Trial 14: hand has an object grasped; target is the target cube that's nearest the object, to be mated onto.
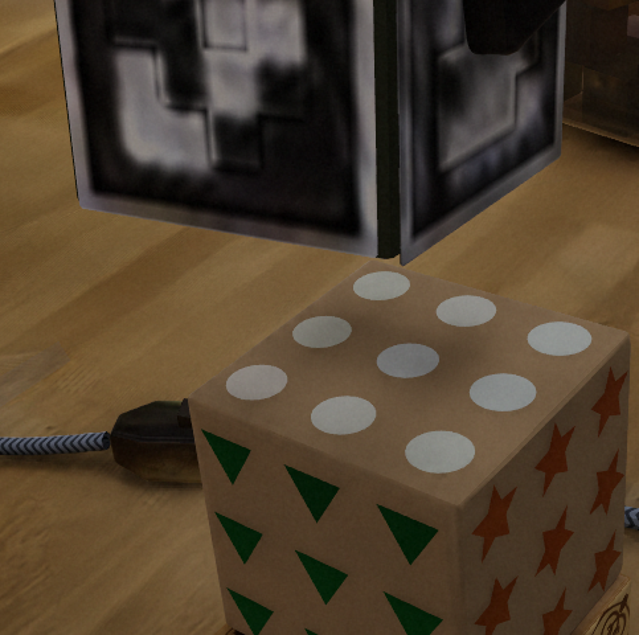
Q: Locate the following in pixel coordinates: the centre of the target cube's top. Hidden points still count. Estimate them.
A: (408, 357)
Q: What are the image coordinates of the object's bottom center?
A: (324, 185)
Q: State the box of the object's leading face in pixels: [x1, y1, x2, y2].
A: [74, 120, 561, 274]
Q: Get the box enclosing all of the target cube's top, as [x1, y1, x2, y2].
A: [186, 254, 631, 496]
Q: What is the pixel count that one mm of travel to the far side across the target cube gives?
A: 3.2
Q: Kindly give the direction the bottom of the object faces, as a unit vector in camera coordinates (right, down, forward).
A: [0.07, 0.91, 0.41]
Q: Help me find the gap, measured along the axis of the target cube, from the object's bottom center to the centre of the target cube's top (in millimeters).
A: 36
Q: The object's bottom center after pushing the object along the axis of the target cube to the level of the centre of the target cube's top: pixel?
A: (342, 377)
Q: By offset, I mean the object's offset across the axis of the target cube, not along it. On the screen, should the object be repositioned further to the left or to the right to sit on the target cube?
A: It should be repositioned further to the right.
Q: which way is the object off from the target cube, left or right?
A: left
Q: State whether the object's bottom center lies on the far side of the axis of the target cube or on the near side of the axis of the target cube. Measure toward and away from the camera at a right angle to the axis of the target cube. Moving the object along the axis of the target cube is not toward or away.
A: near side
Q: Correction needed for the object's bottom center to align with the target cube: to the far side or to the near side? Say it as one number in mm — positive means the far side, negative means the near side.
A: 5
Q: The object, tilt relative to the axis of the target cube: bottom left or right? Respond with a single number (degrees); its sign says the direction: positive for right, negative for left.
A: -3
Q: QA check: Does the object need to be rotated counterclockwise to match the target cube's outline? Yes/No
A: No
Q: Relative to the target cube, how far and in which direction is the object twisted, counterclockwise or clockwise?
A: It's twisted 6° counterclockwise.
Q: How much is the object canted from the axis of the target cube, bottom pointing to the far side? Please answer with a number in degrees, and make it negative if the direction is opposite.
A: -7
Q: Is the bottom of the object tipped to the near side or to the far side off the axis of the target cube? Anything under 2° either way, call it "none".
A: near side
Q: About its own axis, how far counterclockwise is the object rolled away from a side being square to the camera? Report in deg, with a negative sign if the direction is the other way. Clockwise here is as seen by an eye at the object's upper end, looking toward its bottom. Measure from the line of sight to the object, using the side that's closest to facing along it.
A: -32
